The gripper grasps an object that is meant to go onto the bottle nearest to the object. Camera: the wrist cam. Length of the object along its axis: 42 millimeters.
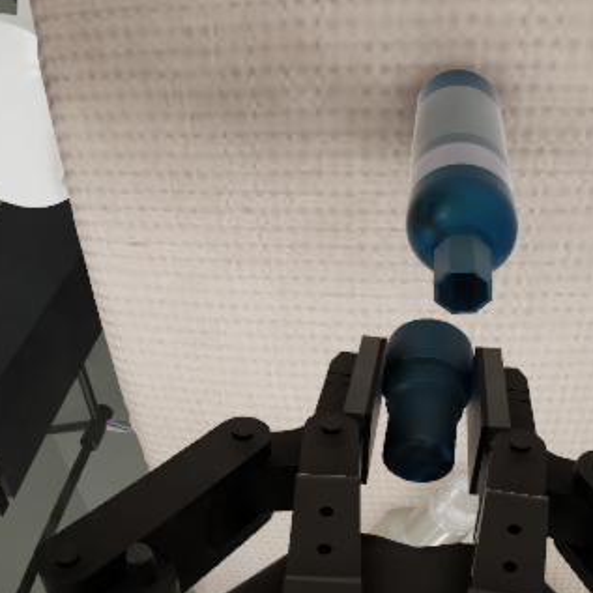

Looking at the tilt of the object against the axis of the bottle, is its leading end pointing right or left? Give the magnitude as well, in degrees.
Right, 1°
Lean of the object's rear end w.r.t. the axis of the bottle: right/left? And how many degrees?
Left, 1°
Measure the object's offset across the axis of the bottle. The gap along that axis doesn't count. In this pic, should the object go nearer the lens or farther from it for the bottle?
Nearer
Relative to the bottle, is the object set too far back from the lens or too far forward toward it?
Too far back from the lens, 5 mm.
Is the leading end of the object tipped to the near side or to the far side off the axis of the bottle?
Far side
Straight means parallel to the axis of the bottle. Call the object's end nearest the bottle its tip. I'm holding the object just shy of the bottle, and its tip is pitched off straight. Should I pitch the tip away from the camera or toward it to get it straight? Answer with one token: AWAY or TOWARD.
TOWARD
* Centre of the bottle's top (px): (463, 292)
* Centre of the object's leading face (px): (430, 350)
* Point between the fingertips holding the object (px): (427, 383)
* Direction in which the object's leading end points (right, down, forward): [0.11, -0.46, 0.88]
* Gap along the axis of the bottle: 0.020 m
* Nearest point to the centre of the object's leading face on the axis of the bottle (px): (463, 338)
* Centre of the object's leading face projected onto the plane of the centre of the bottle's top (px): (432, 303)
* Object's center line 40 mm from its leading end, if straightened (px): (425, 464)
